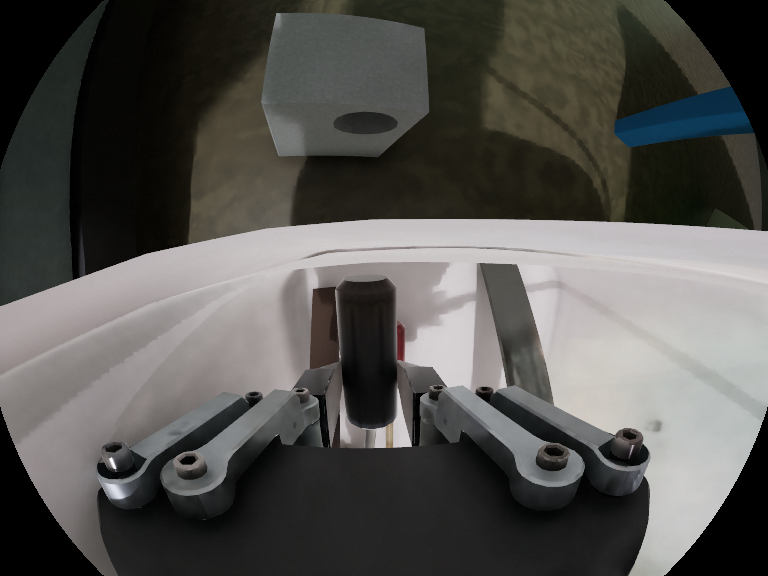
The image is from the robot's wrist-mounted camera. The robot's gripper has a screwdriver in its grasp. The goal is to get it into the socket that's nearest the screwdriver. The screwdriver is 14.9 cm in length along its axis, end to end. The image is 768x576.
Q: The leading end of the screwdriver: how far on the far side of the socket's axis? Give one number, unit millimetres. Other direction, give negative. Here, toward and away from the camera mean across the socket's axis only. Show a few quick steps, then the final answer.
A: Leading end at (366, 277), socket at (365, 124)
Gap along the axis ≈ 68.9 mm
Pushed straight in, it lands at (365, 125)
Its miss has a component of 1.3 px further from the camera
Scale that way ≈ 0.79 px/mm
Offset = 1.3 / 0.79 = 1.6 mm
=> 1.6

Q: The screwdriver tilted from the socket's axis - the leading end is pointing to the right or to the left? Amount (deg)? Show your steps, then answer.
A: Leading end at (366, 277)
50 mm back along its center line: (368, 377)
If it were straight, that would be at (368, 376)
The difference has a component of 0.3 px to the right
At about 2.01 px/mm, that's 0.3 / 2.01 = 0.1 mm
Its tail end leans asin(0.1 / 50) = 0° that way
=> 0°

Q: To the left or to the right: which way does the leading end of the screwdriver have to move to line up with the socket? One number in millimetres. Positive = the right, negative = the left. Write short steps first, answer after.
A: Leading end at (366, 277), socket at (365, 124)
Gap along the axis ≈ 68.9 mm
Pushed straight in, it lands at (365, 125)
Its miss has a component of 0.4 px to the right
Scale that way ≈ 2.27 px/mm
Offset = 0.4 / 2.27 = 0.2 mm
=> -0.2
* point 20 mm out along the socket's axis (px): (365, 166)
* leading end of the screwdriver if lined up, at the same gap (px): (365, 278)
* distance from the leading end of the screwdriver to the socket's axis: 1.7 mm
